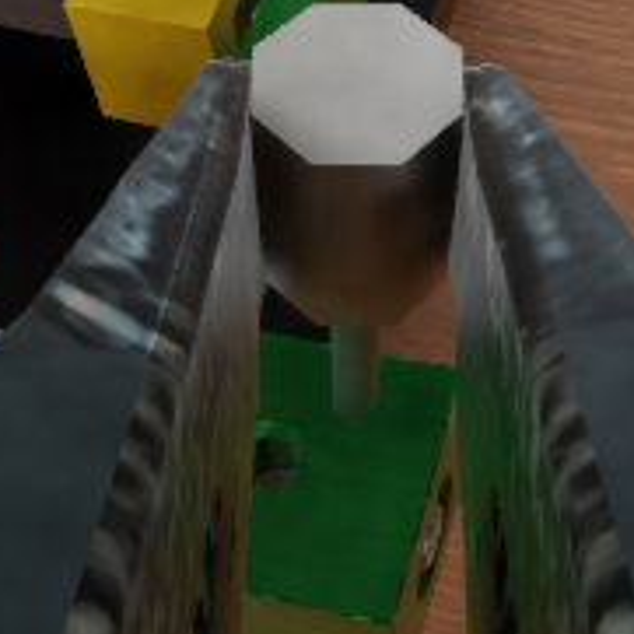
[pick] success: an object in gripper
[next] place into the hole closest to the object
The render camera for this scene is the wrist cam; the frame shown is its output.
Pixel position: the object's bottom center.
(355, 416)
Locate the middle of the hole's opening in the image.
(266, 458)
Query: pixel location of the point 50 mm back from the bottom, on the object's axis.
(356, 114)
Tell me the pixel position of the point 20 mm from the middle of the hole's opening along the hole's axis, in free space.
(235, 374)
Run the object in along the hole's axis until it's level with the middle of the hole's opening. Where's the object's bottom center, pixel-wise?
(357, 425)
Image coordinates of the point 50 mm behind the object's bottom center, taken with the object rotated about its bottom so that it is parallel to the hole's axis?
(294, 126)
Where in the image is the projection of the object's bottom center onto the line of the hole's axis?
(263, 450)
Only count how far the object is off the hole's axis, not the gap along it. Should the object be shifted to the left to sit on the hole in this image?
Yes
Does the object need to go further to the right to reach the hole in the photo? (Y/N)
N
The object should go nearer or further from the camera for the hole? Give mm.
Nearer, 1.0 mm.
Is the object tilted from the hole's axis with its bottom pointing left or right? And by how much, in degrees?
left, 5 deg
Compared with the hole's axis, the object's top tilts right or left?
right
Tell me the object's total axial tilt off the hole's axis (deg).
5 deg
